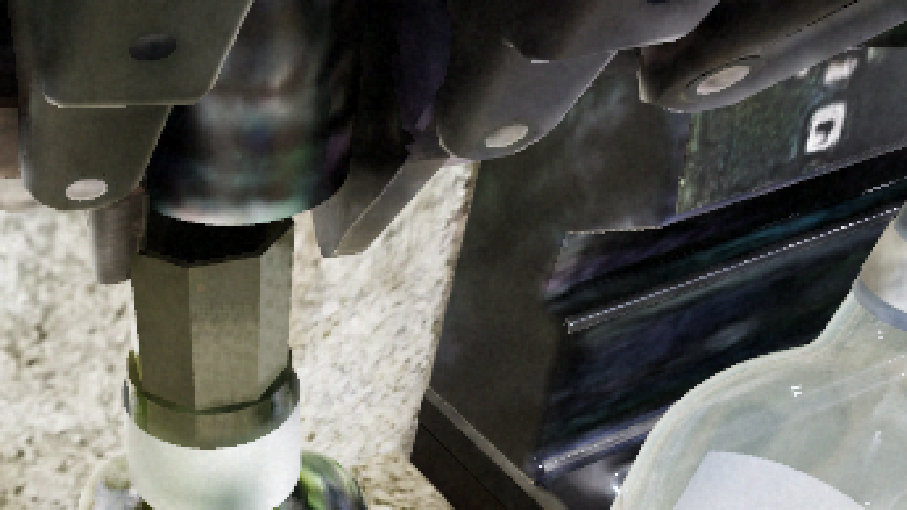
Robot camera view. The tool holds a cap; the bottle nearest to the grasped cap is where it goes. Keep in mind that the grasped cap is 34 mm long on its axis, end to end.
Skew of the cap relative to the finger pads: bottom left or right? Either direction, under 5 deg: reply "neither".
neither
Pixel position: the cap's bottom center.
(234, 163)
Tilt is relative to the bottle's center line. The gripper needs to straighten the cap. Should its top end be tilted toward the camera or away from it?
away
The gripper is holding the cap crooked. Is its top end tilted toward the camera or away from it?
toward
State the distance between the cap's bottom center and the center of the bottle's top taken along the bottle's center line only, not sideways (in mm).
7.2 mm
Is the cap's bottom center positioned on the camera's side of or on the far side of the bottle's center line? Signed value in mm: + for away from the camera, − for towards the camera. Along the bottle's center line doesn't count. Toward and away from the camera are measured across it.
1.8
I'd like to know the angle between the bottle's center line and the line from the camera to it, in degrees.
61.2 deg
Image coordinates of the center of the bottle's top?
(204, 219)
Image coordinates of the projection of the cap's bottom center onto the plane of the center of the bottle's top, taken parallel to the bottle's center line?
(234, 211)
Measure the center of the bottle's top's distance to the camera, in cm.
11.6 cm
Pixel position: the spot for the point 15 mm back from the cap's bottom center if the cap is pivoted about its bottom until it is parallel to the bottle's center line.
(234, 46)
